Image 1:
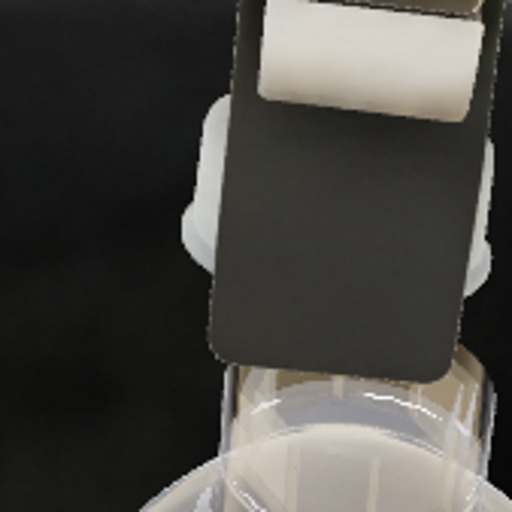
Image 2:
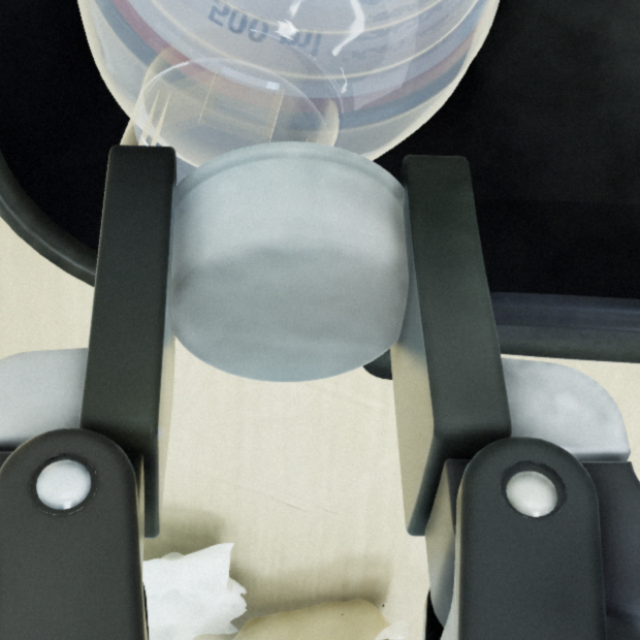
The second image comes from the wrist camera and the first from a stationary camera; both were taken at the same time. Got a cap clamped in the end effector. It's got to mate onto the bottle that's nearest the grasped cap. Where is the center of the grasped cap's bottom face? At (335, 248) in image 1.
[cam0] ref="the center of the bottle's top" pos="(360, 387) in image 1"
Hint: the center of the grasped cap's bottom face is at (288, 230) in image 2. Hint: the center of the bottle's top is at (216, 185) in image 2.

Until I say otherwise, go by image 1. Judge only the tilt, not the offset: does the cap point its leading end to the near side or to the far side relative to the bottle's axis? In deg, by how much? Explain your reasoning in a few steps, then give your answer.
If it were straight, the cap would be seen about 56° from end-on
It's seen about 68° from end-on
Its back end leans 68 - 56 = 12° to the far side, so its leading end points to the near side
Answer: 12° to the near side

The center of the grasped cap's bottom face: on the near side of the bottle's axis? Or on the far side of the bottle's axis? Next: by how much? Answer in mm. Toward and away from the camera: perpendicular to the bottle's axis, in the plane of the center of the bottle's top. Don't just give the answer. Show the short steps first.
Image 1: leading end at (335, 248), bottle at (360, 387)
Image 2: leading end at (288, 230), bottle at (216, 185)
Let g be the gap along the axis, d the offset away from image 1's camera, and s the offset to the right in image 1
s ≈ -3.4 mm
In image 1 it looks 12.7 mm out along the axis: 0.8 g + 0.6 d + 0.01 s = 12.7
In image 2 it looks 9.3 mm across the axis (right is positive): 0.98 d + 0.18 s = 9.3
Solving: g = 8.3 mm, d = 10.1 mm
Answer: 10.1 mm to the far side

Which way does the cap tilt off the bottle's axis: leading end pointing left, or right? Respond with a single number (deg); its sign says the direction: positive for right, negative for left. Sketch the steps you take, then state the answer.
Leading end at (335, 248)
10 mm back along its center line: (348, 148)
If it were straight, that would be at (343, 157)
The difference has a component of 4.3 px right
At about 10.87 px/mm, that's 4.3 / 10.87 = 0.4 mm
Its back end leans asin(0.4 / 10) = 2° that way, so its leading end points left
Answer: -2

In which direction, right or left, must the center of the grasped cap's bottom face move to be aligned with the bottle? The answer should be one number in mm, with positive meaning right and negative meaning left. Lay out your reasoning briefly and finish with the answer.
Leading end at (335, 248), bottle at (360, 387)
Gap along the axis ≈ 8.3 mm
Pushed straight on, it lands at (329, 321)
Its miss has a component of 36.2 px left
Scale that way ≈ 10.59 px/mm
Offset = 36.2 / 10.59 = 3.4 mm
Answer: +3.4
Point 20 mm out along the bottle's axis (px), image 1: (377, 204)
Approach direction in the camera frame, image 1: [-0.07, 0.81, 0.58]
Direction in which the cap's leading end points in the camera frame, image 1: [-0.12, 0.91, 0.40]
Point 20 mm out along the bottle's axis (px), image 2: (177, 310)
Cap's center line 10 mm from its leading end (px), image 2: (290, 300)
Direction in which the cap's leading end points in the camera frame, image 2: [-0.04, -0.73, 0.68]
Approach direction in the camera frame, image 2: [0.15, -0.68, 0.72]
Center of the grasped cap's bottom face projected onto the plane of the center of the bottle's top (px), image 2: (300, 180)

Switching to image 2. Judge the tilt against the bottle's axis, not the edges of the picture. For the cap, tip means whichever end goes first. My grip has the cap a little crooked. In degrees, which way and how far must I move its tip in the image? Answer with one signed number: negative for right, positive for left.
-12°

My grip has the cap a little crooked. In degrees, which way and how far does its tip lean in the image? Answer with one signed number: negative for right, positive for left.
12°

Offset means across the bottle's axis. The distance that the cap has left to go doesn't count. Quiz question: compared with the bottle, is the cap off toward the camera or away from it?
Toward it

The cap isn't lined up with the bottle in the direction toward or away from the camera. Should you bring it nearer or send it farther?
Farther

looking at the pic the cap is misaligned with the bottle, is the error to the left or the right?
to the right
